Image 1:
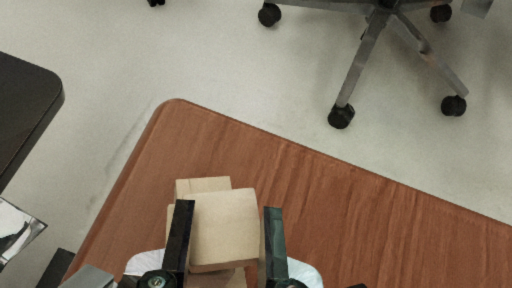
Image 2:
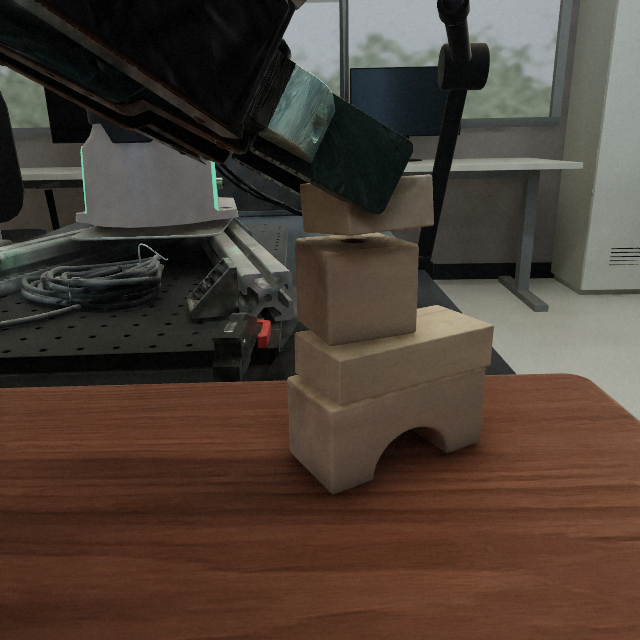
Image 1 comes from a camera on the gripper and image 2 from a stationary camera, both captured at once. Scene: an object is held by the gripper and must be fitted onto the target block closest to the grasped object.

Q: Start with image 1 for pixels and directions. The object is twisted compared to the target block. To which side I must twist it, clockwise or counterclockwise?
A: Clockwise
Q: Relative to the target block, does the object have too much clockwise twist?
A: No.
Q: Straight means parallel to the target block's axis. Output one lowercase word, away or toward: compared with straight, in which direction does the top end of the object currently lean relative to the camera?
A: toward
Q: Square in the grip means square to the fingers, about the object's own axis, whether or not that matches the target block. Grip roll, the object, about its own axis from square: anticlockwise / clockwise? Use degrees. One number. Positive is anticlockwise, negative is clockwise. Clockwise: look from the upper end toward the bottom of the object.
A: 12
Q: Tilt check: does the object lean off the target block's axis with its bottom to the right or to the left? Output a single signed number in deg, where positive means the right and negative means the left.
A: 4
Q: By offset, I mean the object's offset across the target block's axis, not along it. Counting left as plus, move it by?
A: 7.6 mm
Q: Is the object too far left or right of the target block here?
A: right
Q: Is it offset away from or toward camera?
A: Away
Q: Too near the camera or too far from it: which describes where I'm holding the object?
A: Too far from it.
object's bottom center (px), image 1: (221, 234)
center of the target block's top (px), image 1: (200, 237)
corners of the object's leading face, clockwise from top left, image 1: (182, 206), (250, 198), (261, 264), (188, 274)
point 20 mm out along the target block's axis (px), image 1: (205, 222)
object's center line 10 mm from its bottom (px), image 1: (222, 227)
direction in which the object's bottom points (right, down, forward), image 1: [-0.11, 0.46, 0.88]
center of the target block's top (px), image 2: (354, 240)
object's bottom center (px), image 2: (365, 229)
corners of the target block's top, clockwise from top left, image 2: (293, 237), (376, 230), (420, 243), (327, 252)
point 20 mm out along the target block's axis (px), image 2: (354, 175)
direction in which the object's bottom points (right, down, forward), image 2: [0.07, 0.97, 0.23]
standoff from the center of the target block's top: 4.7 mm
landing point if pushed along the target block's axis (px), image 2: (365, 244)
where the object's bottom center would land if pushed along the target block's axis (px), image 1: (219, 237)
